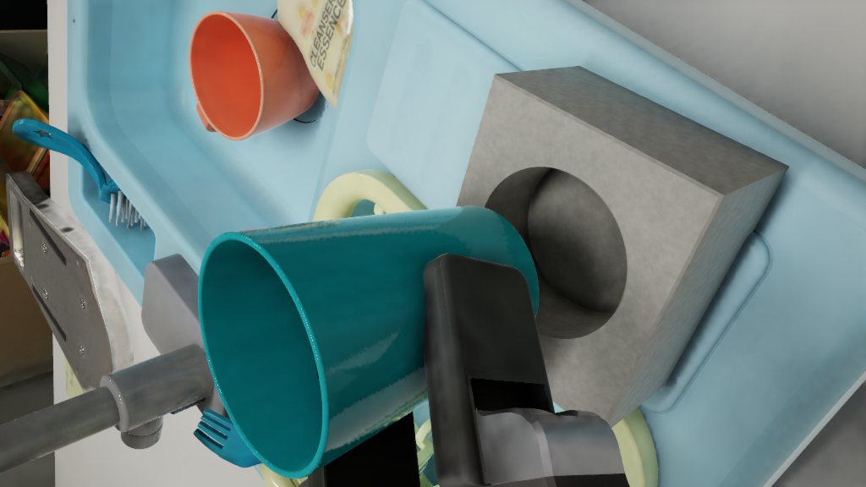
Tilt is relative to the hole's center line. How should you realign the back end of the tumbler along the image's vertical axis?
Tilt it down
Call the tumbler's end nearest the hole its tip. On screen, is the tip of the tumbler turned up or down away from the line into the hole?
down
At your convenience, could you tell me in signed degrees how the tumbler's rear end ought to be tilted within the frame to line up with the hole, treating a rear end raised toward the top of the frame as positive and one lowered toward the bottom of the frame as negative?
-2°
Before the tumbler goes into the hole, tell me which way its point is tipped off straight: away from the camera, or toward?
Toward
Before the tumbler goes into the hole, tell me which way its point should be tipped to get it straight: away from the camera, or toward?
Away
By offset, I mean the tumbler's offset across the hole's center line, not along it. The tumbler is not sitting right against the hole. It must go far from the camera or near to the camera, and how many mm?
Near to the camera, by 10.3 mm.
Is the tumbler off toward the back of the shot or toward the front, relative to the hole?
Toward the back
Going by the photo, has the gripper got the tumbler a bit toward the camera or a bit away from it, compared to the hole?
A bit away from the camera, 10.3 mm.
